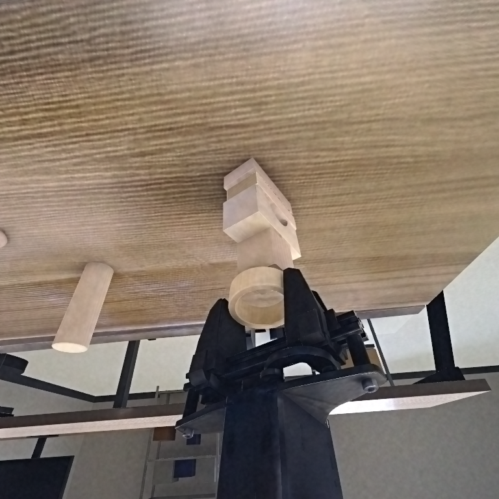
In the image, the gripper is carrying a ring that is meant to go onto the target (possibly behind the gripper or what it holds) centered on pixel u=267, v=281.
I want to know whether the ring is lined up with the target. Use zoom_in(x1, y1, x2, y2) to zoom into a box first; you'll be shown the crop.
zoom_in(210, 240, 330, 360)
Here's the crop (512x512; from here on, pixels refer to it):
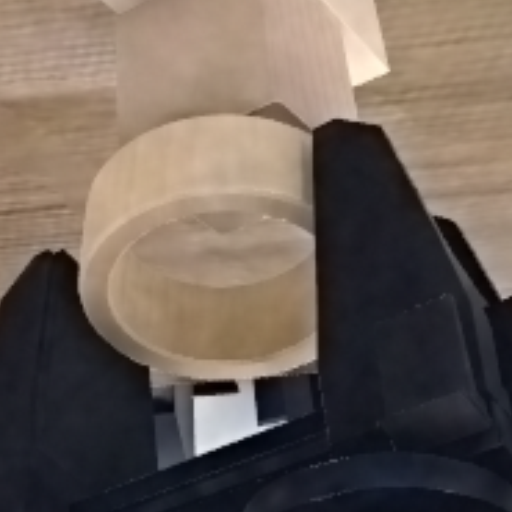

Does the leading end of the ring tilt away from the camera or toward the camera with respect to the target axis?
away

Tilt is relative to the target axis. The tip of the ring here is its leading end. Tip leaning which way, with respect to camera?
Away from the camera.

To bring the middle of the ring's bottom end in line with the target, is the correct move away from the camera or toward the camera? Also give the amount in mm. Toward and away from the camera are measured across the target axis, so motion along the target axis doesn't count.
away, 1 mm

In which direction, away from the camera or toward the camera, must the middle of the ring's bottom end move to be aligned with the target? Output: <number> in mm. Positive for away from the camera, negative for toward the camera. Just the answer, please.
1

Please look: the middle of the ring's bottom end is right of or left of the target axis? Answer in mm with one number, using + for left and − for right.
4

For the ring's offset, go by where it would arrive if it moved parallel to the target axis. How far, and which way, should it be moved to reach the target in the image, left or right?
4 mm right

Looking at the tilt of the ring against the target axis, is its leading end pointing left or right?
right

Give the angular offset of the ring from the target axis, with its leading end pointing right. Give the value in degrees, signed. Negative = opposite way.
2.5

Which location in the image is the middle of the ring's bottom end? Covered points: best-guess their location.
(223, 217)

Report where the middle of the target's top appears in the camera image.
(247, 176)

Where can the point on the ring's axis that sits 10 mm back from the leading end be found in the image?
(224, 268)

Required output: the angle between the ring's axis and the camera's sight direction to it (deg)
46.9°

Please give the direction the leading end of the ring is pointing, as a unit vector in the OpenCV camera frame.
[0.02, -0.61, 0.79]

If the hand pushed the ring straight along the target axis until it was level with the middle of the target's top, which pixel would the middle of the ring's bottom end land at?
(219, 176)

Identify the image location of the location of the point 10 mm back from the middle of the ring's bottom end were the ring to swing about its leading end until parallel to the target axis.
(228, 277)
